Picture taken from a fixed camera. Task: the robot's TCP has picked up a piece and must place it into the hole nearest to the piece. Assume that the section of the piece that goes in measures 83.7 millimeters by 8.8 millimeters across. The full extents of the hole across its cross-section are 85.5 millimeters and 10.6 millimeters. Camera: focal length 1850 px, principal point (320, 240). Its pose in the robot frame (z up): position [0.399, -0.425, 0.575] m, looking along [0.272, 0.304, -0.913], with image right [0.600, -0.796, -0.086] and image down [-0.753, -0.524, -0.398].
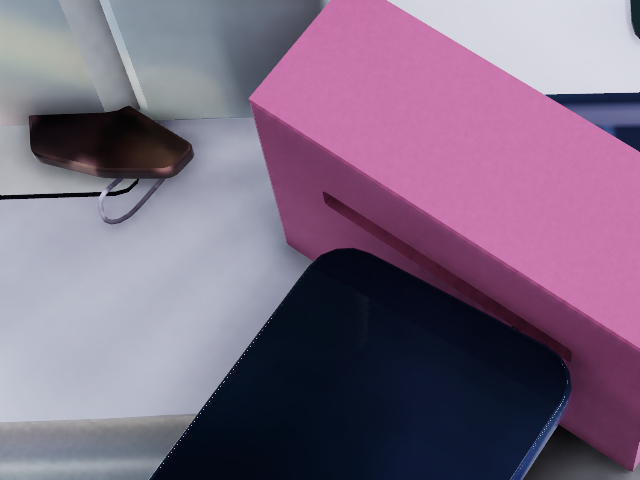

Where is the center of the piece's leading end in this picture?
(457, 303)
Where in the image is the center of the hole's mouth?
(444, 274)
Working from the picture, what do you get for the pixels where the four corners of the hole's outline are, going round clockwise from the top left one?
(321, 188), (572, 350), (570, 363), (325, 204)
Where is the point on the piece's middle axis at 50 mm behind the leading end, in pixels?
(360, 442)
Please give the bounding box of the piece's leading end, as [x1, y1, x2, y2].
[355, 243, 566, 365]
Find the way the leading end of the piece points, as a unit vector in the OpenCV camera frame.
[0.55, -0.74, 0.39]
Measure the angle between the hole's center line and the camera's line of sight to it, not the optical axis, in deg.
73°
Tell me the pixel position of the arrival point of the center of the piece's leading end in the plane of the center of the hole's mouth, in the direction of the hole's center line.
(467, 290)
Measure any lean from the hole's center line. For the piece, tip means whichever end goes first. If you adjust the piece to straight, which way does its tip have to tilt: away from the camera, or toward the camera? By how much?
Toward the camera, 7 degrees
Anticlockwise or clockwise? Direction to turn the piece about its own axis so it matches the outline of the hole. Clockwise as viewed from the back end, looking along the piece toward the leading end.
clockwise
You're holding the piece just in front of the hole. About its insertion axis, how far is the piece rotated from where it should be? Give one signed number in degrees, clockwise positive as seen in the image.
-4°
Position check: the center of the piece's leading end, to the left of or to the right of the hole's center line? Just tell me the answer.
right
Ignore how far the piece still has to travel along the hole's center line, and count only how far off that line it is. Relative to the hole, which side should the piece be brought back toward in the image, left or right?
Left
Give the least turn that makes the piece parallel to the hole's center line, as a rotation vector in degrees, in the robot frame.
[0, -6, -4]
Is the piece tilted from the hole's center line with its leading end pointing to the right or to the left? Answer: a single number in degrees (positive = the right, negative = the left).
-2
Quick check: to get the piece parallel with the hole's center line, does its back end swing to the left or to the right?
left
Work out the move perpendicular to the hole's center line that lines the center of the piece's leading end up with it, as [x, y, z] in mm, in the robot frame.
[0.0, 7.9, 0.9]
